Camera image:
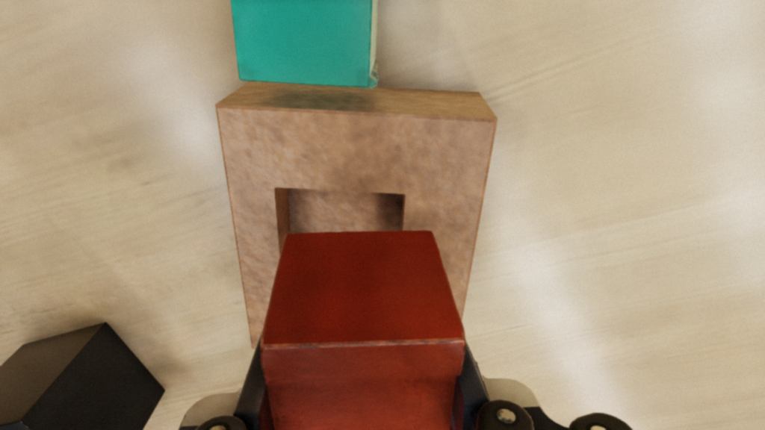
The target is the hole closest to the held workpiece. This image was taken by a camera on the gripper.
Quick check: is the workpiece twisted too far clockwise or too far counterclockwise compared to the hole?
counterclockwise
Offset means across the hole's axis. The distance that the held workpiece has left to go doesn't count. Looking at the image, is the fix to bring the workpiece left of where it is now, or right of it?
The fix is to bring it left.
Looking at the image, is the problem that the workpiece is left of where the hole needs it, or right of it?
It's right of it.
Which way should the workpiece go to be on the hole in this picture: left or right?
left
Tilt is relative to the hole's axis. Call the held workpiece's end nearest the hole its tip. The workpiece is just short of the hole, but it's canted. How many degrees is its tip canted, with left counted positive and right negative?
+6°
